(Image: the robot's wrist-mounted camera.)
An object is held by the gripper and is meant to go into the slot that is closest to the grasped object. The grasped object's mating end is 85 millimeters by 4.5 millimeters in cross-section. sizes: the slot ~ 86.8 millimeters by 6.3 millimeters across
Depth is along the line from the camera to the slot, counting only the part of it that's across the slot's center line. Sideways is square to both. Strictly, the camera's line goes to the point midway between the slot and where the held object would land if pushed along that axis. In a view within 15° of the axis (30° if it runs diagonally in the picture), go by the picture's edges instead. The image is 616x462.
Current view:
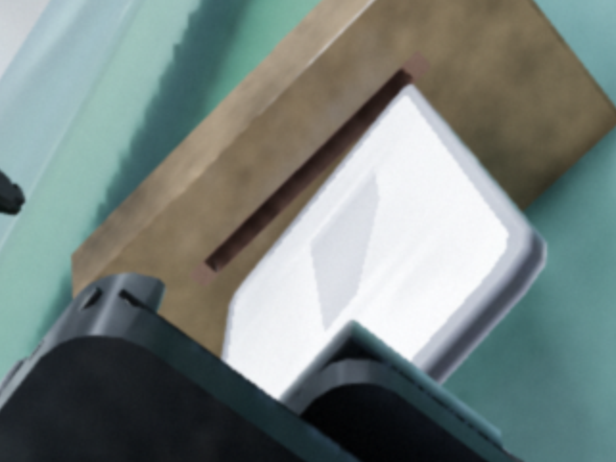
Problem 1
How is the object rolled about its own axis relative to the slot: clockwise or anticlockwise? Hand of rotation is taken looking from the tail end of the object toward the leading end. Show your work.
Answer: Across its leading end, its midline runs from [244, 291] to [405, 96]
Matched to the slot, that would run from [232, 281] to [417, 107]
So it's rolled about 7° anticlockwise
Answer: anticlockwise
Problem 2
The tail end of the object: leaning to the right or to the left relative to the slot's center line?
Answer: left
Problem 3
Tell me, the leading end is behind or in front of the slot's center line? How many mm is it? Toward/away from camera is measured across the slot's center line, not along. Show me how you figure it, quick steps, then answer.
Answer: Leading end at [322, 196], slot at [307, 173]
Gap along the axis ≈ 17.0 mm
Pushed straight in, it lands at [310, 177]
Its miss has a component of 6.0 px away from the viewer
Scale that way ≈ 2.98 px/mm
Offset = 6.0 / 2.98 = 2.0 mm
Answer: 2.0 mm behind
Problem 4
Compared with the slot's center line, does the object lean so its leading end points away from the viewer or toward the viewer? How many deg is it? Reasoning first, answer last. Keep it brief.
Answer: Leading end at [322, 196]
50 mm back along its center line: [328, 241]
If it were straight, that would be at [363, 263]
The difference has a component of 34.6 px toward the viewer
At about 3.45 px/mm, that's 34.6 / 3.45 = 10.0 mm
Its tail end leans asin(10.0 / 50) = 12° that way, so its leading end points away from the viewer
Answer: 12° away
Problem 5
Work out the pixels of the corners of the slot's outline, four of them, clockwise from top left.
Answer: [203, 261], [402, 66], [415, 80], [217, 273]
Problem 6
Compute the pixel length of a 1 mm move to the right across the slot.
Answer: 3.2
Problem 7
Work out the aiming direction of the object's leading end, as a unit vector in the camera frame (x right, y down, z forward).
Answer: [-0.03, -0.37, 0.93]
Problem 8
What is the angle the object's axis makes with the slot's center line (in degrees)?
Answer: 13
